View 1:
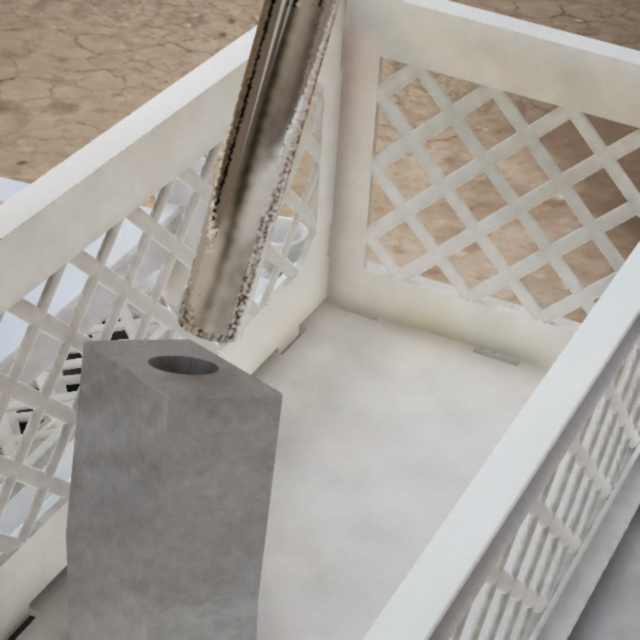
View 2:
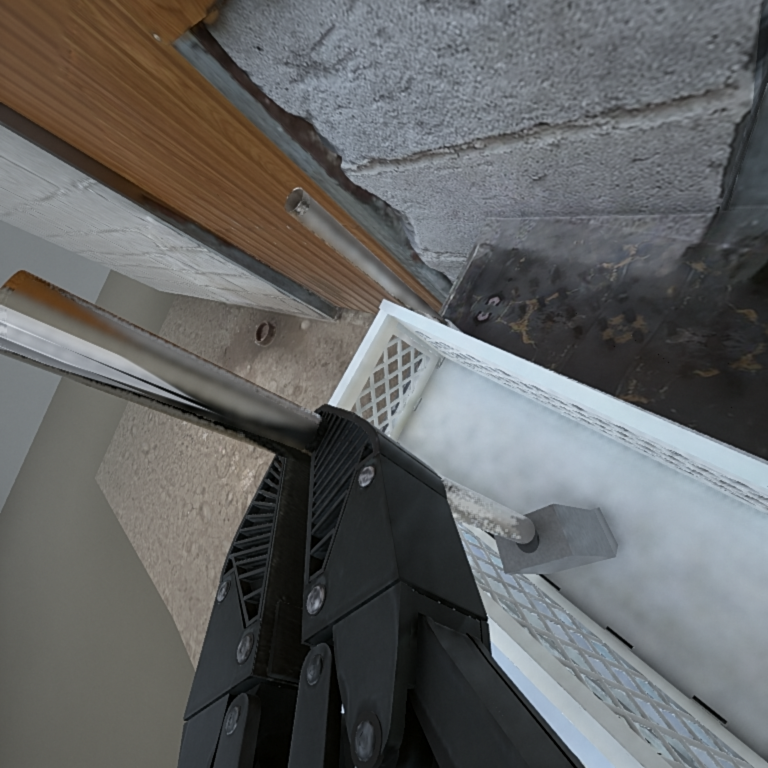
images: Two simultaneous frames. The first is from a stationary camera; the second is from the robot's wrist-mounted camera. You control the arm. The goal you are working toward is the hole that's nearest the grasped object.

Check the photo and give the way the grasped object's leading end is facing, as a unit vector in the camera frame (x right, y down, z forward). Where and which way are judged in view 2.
[0.65, 0.43, 0.63]
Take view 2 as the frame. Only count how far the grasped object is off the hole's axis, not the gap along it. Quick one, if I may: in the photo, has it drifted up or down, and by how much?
Up, 5 mm
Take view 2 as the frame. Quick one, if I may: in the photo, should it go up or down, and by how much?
Down, 5 mm
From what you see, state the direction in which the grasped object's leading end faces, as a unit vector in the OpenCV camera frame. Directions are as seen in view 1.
[-0.27, 0.88, 0.38]
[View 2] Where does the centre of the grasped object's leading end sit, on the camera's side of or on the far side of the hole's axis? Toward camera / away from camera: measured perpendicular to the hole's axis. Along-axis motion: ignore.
camera's side
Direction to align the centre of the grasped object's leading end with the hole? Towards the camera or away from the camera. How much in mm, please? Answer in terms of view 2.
away, 4 mm
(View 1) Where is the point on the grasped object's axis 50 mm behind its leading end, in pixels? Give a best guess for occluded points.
(266, 126)
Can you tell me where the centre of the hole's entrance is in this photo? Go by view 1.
(183, 365)
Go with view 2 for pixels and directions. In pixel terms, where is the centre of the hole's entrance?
(526, 538)
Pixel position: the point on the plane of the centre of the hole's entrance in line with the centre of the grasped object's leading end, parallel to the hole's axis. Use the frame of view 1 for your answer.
(205, 370)
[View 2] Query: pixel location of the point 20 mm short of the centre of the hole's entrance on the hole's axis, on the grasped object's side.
(506, 536)
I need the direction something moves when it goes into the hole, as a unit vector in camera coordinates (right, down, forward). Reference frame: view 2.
[0.81, 0.28, 0.52]
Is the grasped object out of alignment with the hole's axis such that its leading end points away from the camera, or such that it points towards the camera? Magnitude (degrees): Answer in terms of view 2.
away, 12 degrees
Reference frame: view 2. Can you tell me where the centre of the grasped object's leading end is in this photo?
(521, 529)
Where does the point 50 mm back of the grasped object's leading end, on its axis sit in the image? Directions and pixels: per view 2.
(481, 512)
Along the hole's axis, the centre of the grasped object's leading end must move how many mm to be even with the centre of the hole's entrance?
11 mm
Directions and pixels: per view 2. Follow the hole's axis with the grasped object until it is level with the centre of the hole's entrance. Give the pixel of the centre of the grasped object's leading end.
(532, 530)
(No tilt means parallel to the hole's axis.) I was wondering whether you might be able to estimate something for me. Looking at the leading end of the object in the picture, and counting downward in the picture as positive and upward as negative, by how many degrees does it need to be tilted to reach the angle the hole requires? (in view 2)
-7°
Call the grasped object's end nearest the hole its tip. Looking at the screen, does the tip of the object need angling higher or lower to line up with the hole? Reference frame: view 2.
Higher
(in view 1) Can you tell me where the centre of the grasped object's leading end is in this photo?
(210, 327)
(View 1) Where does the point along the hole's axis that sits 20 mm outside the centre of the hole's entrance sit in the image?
(192, 281)
